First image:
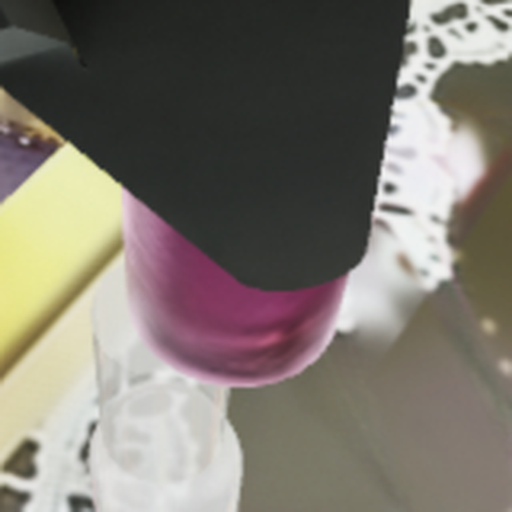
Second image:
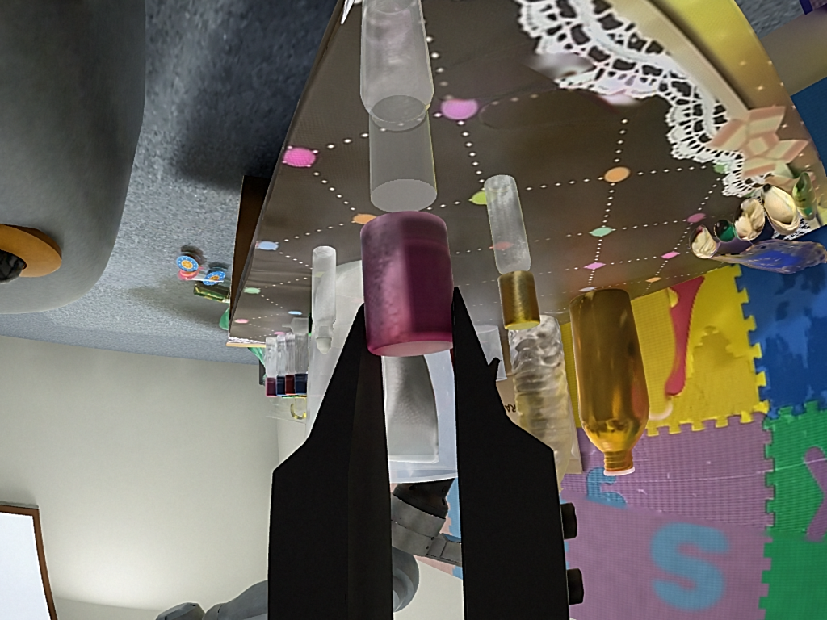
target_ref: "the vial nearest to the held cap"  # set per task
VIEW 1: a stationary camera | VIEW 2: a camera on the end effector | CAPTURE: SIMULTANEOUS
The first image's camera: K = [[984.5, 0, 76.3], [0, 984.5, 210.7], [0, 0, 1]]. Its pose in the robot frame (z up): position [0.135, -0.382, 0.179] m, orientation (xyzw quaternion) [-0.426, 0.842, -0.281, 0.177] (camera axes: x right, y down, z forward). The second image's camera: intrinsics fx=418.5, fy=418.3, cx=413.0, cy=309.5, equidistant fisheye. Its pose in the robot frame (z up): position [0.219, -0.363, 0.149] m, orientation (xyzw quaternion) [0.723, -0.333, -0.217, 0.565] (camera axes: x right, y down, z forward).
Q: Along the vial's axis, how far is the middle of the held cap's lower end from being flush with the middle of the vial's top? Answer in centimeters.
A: 0.45 cm

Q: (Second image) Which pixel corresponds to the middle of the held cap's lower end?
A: [403, 231]

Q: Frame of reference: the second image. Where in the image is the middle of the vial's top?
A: [403, 197]

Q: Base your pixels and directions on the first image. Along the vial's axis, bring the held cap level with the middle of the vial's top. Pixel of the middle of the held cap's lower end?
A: [228, 325]

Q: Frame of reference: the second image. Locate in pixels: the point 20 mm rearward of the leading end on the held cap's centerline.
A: [412, 330]

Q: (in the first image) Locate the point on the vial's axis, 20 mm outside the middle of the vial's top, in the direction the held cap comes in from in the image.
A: [166, 154]

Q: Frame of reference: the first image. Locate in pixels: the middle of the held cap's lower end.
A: [231, 295]

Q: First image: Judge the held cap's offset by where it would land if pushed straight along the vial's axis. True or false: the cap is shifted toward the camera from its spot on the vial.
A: True

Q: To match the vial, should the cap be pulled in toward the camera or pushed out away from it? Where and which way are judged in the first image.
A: Pushed out

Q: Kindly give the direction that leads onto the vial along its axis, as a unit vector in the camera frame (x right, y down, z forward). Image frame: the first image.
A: [0.06, 0.62, 0.78]

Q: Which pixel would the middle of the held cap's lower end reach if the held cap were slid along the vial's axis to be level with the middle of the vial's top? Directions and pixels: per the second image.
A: [402, 211]

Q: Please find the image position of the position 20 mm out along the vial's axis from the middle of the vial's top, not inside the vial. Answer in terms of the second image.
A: [410, 298]

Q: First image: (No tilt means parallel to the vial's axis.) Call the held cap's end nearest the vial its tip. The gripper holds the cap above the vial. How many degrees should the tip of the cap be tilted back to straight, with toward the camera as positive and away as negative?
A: -1.6°

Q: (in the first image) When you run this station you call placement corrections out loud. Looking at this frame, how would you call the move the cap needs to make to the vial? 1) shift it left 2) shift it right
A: 1

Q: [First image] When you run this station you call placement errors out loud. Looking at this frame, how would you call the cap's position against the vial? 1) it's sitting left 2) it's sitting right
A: 2

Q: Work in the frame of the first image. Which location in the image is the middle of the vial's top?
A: [163, 312]

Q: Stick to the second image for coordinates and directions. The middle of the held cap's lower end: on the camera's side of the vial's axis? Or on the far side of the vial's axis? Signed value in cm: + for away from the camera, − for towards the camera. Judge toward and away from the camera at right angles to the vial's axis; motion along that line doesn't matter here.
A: 0.55

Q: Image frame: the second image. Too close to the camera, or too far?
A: Too far.
